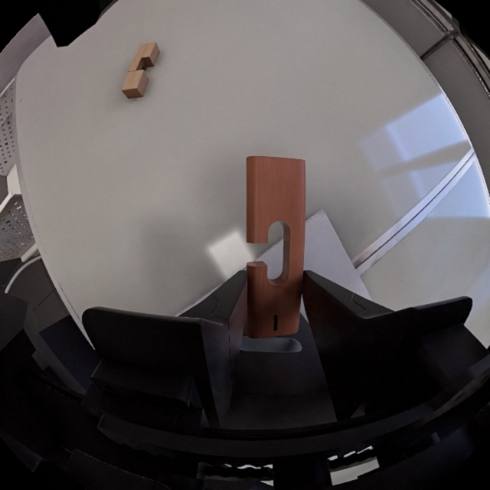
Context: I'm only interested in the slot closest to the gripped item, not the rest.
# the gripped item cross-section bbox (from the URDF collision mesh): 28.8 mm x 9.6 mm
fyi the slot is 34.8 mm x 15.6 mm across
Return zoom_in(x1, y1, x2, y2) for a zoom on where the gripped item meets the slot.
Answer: zoom_in(140, 150, 390, 400)
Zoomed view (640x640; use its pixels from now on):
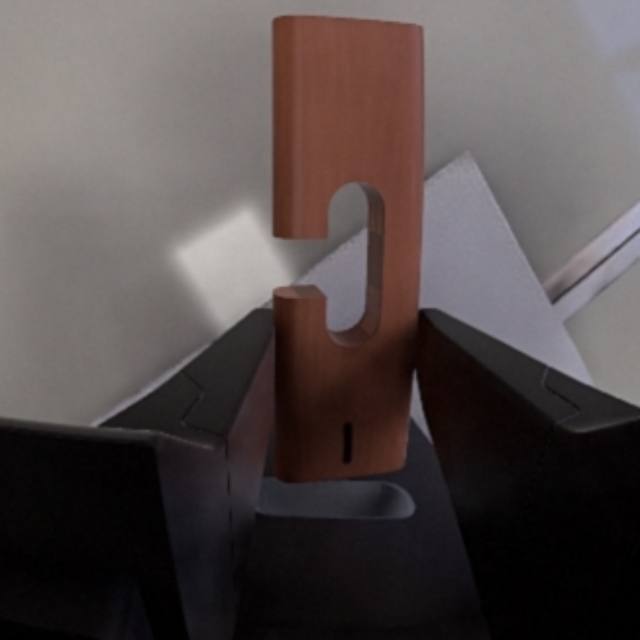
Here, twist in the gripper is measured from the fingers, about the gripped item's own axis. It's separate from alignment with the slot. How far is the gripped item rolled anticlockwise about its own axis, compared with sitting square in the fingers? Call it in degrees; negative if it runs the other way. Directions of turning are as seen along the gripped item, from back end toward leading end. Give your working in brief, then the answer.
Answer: Across its leading end, its midline runs from (273, 472) to (402, 458)
Square in the fingers, that would run from (272, 466) to (405, 463)
So it's rolled about 9° anticlockwise
So: 9
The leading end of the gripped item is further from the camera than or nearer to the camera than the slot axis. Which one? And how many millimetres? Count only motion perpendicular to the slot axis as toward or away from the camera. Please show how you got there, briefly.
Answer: Leading end at (339, 466), slot at (330, 498)
Gap along the axis ≈ 8.6 mm
Pushed straight in, it lands at (333, 499)
Its miss has a component of 1.2 px nearer to the camera
Scale that way ≈ 2.21 px/mm
Offset = 1.2 / 2.21 = 0.5 mm
So: Nearer, 0.5 mm
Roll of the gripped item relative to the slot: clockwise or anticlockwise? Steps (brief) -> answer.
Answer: Across its leading end, its midline runs from (273, 472) to (402, 458)
Matched to the slot, that would run from (272, 469) to (404, 461)
So it's rolled about 6° anticlockwise
So: Anticlockwise
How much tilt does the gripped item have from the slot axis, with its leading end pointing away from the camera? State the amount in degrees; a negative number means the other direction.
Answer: 6
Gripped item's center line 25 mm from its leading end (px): (345, 359)
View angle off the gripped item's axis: 58 degrees
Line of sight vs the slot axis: 60 degrees
